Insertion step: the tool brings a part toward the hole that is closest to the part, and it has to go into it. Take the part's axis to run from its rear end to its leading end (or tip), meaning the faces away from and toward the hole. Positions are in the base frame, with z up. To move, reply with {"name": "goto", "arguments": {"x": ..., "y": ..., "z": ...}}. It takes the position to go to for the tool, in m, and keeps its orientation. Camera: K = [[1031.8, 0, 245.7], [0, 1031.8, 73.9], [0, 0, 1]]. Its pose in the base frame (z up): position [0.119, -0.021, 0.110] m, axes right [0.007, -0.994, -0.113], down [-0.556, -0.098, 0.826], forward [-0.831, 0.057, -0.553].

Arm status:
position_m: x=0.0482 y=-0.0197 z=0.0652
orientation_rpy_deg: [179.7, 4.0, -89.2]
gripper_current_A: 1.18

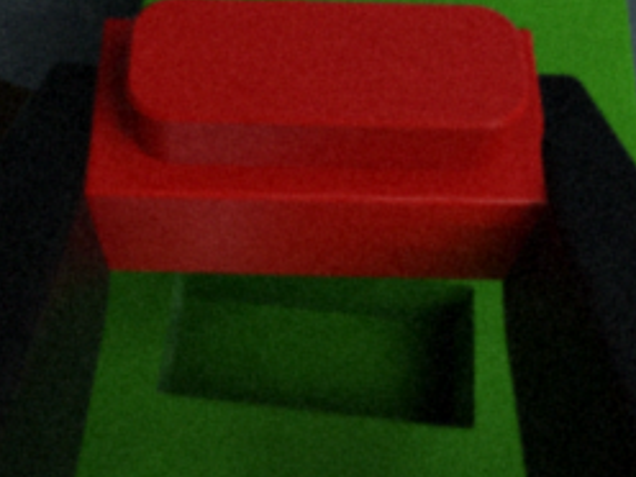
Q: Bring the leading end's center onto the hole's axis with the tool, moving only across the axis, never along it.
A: {"name": "goto", "arguments": {"x": 0.0482, "y": -0.0233, "z": 0.0654}}
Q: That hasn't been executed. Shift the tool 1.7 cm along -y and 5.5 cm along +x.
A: {"name": "goto", "arguments": {"x": 0.1032, "y": -0.0367, "z": 0.0652}}
